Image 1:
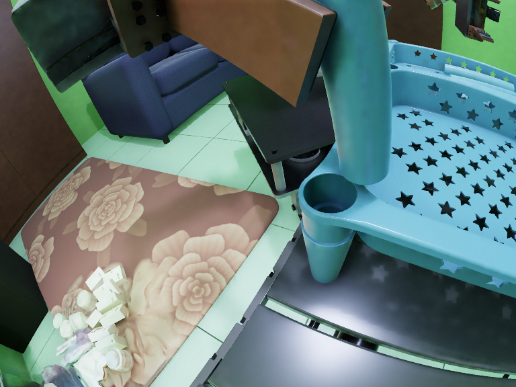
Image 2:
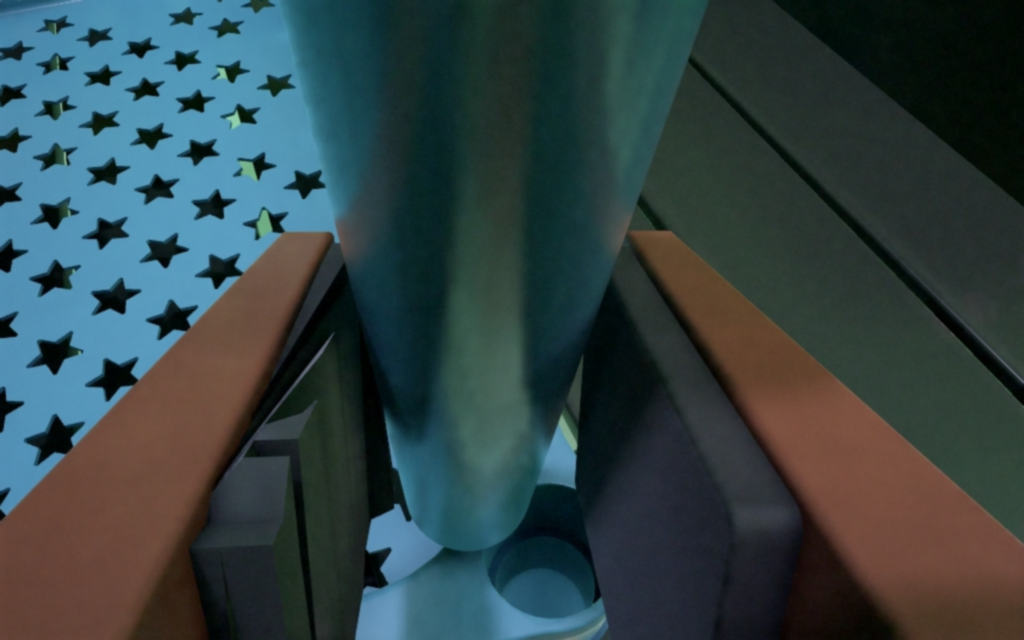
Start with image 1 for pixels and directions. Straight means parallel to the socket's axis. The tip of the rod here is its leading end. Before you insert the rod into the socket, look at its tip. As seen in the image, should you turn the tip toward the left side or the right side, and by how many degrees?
The left side, 7 degrees
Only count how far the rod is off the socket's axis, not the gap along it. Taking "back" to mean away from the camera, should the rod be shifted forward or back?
forward
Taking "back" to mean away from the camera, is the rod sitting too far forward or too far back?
too far back
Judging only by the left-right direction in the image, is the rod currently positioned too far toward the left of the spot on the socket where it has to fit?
No
